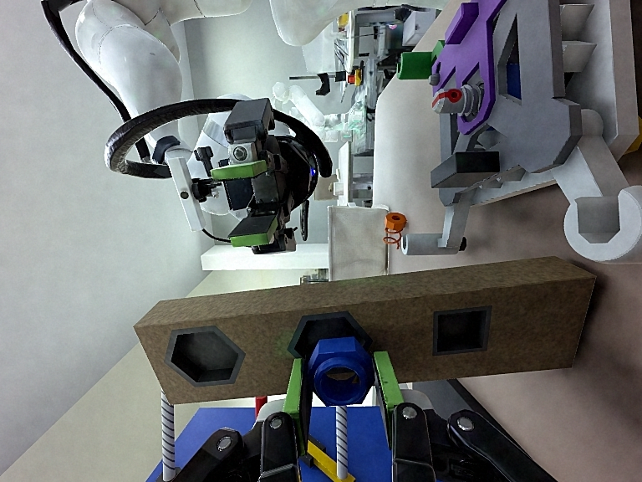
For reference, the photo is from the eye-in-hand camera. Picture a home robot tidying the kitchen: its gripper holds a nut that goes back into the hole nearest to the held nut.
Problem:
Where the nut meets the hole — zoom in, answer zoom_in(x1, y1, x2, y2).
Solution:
zoom_in(260, 290, 440, 470)
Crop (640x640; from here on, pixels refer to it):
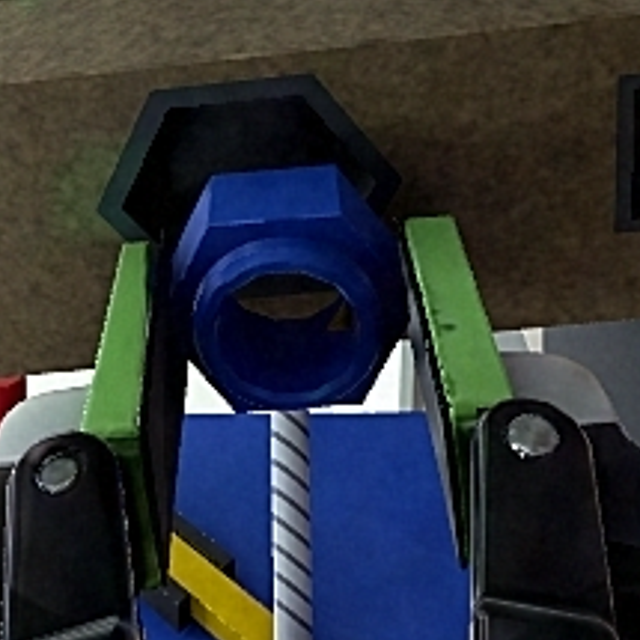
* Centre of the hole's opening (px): (248, 195)
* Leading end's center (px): (284, 260)
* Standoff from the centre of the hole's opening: 12 mm
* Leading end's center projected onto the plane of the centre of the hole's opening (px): (280, 206)
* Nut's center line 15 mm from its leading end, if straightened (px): (291, 342)
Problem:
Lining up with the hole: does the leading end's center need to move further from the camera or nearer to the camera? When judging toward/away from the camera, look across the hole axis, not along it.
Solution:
Nearer
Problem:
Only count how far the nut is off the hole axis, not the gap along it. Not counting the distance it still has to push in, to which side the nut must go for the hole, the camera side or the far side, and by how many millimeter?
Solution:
To the camera side, 3 mm.
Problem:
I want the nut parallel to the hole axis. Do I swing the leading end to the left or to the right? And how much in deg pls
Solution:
Left, 2°
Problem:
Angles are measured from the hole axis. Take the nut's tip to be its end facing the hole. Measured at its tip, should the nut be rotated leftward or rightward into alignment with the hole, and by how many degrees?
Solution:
Leftward, 2°
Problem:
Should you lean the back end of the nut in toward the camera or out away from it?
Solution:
away
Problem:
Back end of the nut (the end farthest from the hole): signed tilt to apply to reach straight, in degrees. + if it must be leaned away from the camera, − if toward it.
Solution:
7°
